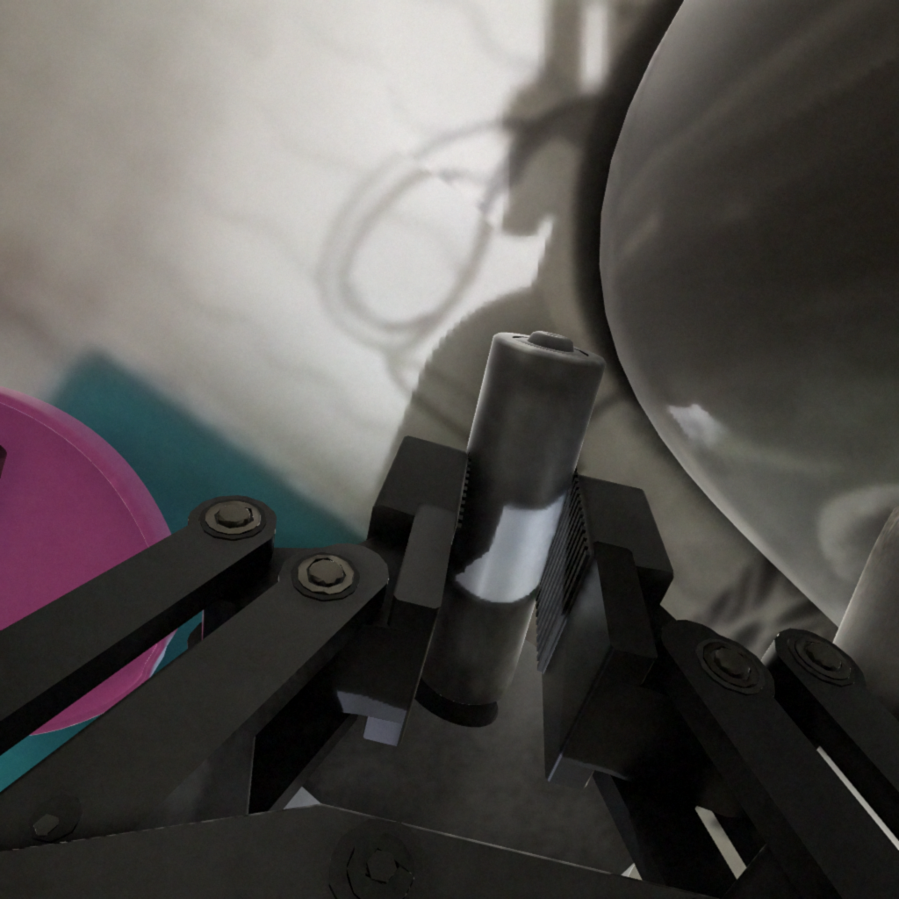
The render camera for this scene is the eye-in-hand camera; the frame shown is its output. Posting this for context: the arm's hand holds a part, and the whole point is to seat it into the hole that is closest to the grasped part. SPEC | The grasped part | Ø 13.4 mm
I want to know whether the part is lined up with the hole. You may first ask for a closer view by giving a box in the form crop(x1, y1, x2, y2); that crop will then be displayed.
crop(200, 300, 740, 840)
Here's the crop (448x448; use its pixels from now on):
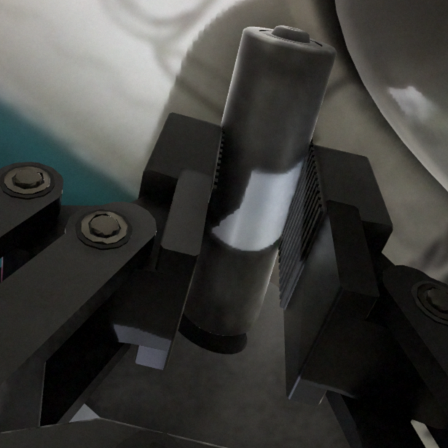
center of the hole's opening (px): (207, 323)
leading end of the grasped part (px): (218, 309)
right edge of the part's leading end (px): (256, 323)
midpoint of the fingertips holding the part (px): (253, 161)
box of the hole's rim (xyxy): [168, 296, 247, 354]
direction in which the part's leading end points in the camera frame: [-0.21, 0.93, 0.30]
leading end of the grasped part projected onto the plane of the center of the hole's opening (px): (211, 324)
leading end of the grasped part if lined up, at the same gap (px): (215, 308)
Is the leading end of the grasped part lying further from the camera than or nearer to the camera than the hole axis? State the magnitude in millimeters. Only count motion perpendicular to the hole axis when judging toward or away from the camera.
further, 0.2 mm
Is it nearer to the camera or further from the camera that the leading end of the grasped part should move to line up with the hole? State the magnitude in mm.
nearer, 0.2 mm
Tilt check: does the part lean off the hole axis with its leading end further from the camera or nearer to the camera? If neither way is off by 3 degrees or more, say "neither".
further
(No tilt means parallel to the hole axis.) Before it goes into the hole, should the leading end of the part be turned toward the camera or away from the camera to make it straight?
toward
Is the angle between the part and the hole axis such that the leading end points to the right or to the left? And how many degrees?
right, 8 degrees
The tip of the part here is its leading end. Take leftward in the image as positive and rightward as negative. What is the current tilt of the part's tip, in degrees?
-8°
